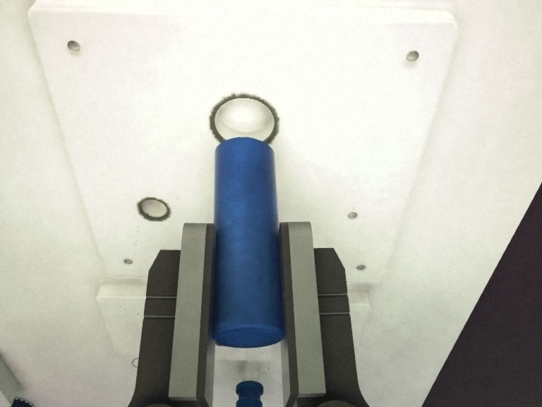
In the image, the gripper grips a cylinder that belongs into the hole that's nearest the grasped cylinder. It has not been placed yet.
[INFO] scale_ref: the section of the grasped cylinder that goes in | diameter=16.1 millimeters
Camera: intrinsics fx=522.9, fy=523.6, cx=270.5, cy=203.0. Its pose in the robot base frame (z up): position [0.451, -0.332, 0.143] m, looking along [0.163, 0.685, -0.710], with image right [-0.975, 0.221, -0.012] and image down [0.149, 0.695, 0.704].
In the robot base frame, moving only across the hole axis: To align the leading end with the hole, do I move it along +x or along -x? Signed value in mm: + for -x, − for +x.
-2.6

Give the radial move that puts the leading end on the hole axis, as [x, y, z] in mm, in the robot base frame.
[2.6, 5.4, 0.0]

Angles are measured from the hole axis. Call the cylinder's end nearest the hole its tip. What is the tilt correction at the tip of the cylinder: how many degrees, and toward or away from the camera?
14° away from the camera

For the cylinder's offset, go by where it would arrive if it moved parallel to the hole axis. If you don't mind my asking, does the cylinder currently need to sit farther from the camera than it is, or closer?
farther

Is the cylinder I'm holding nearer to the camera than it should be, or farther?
It's nearer than it should be.

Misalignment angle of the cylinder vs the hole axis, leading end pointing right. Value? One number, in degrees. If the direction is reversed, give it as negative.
-4

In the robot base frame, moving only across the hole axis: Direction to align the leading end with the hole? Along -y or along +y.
+y

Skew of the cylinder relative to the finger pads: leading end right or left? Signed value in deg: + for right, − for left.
-1

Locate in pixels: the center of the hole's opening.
[244, 124]

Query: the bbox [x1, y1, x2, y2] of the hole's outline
[214, 98, 274, 147]

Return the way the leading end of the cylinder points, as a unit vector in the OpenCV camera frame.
[-0.04, -0.86, 0.52]

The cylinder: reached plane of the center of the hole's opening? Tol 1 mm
no

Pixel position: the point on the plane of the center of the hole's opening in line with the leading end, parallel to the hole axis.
[248, 107]

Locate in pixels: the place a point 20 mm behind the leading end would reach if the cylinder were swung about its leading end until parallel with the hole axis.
[240, 207]
